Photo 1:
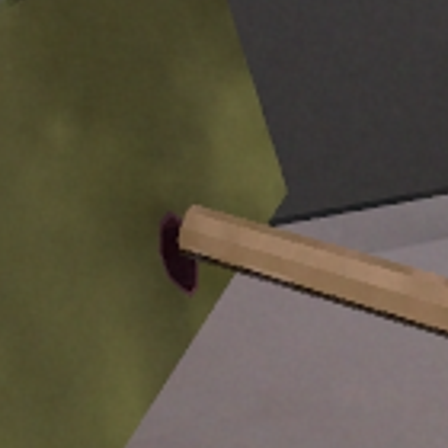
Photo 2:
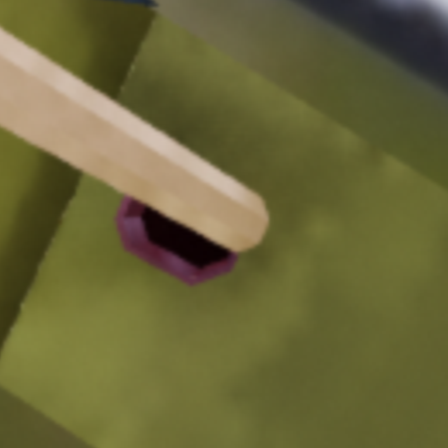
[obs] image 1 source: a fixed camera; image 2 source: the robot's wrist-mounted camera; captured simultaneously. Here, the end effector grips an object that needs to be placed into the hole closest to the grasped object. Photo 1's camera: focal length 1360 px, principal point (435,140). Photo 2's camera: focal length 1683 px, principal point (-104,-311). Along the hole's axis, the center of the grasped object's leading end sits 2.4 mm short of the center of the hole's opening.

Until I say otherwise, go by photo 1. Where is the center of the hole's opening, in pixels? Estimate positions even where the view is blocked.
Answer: (178,256)
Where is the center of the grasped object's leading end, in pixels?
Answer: (184,230)
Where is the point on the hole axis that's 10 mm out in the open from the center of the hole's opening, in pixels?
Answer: (270,238)
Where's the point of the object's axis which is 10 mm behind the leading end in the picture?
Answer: (279,259)
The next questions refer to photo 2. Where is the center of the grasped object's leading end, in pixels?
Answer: (234,217)
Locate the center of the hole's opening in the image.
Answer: (182,220)
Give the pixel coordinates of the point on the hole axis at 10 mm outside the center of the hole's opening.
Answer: (175,222)
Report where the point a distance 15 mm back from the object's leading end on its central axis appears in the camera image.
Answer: (134,158)
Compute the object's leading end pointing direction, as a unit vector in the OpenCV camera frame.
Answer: [0.58, 0.47, 0.67]
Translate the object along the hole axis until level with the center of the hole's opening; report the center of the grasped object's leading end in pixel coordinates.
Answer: (235,217)
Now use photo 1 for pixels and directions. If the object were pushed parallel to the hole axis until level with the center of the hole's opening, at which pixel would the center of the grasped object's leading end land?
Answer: (162,235)
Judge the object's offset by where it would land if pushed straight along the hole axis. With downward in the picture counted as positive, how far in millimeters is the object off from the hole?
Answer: -2 mm
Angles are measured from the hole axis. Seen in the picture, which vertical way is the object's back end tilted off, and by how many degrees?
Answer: Down, 28°
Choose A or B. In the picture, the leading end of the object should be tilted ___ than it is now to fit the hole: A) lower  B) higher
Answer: A
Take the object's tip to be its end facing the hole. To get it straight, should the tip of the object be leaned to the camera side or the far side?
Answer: Lean it 8° to the far side.
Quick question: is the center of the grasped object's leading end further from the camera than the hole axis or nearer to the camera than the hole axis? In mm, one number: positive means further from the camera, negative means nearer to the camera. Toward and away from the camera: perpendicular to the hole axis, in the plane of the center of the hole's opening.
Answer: -3
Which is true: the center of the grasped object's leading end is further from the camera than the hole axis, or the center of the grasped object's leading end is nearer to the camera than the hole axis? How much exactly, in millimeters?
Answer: 3 mm nearer
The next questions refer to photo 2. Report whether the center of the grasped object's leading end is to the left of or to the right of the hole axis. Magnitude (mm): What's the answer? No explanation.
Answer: 4 mm right
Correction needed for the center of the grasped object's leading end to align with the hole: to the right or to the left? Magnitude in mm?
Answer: 4 mm left
